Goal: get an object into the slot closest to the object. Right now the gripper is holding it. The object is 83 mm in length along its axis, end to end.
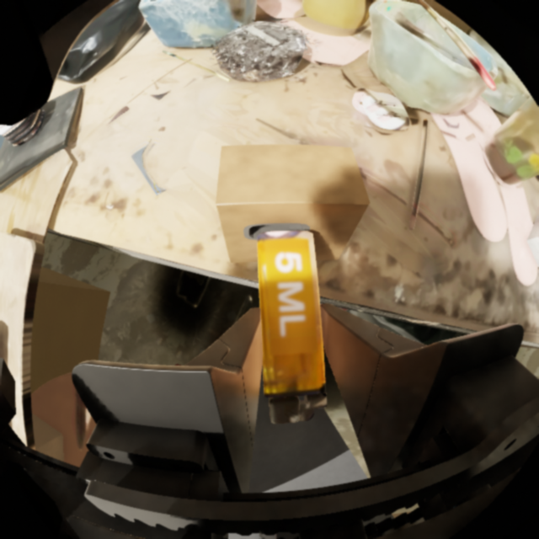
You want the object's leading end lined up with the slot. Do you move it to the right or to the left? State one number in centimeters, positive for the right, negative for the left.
-0.4
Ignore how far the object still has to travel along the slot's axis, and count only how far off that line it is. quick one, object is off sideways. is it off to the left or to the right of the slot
to the right
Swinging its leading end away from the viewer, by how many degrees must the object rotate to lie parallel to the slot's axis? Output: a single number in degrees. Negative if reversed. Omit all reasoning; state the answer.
8
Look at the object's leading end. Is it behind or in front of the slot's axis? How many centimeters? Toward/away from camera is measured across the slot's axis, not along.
0.6 cm in front
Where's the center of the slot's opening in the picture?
(276, 231)
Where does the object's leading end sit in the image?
(284, 235)
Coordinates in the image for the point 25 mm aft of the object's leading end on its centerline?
(288, 287)
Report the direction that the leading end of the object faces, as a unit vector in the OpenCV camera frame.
[-0.05, -0.96, 0.27]
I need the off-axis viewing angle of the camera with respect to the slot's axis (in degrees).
58
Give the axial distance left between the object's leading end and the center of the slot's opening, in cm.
0.6
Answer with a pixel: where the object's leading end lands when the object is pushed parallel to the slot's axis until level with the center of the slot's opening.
(283, 224)
